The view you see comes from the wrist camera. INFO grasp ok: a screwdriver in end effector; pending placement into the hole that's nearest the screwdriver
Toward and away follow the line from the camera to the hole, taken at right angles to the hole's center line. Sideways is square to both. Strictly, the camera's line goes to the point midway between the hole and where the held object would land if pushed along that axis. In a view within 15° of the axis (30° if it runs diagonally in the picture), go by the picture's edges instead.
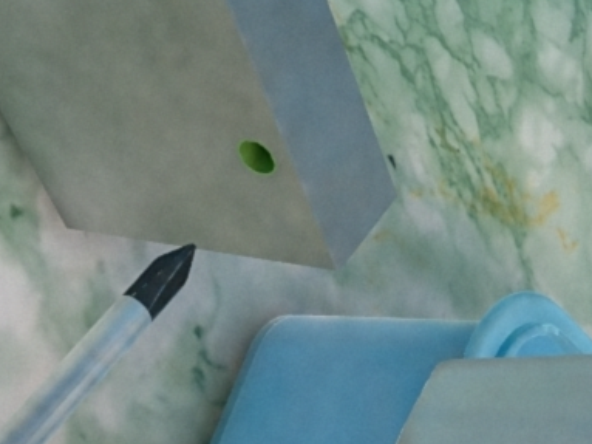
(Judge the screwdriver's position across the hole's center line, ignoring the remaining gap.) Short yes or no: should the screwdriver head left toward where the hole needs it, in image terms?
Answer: Yes
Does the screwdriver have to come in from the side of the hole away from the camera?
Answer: No
